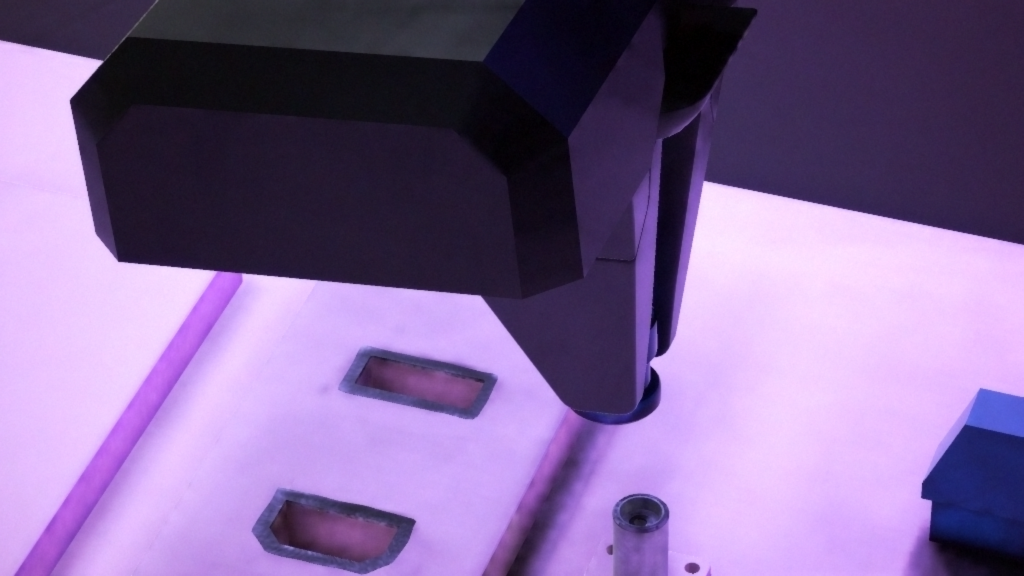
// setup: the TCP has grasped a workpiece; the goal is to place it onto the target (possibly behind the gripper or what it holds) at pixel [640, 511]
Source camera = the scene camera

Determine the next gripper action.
Swing the workpiece's tail end 5° nearer to the camera, pivoting on its bottom. Shift the workpiece 4.0 mm to the right and 6.4 mm nearer to the camera. Then slide it straight on.

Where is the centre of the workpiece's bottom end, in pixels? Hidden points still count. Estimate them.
x=613, y=399

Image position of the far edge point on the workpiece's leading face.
x=614, y=372

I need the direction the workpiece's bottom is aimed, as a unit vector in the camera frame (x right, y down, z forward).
[0.03, 0.84, 0.55]

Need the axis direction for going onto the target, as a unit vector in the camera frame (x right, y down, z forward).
[0.02, 0.78, 0.63]

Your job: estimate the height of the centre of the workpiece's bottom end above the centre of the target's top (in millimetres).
16.1 mm

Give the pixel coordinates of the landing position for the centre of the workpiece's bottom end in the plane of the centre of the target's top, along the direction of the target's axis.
x=613, y=482

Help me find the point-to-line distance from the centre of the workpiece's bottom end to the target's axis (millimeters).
7.5 mm
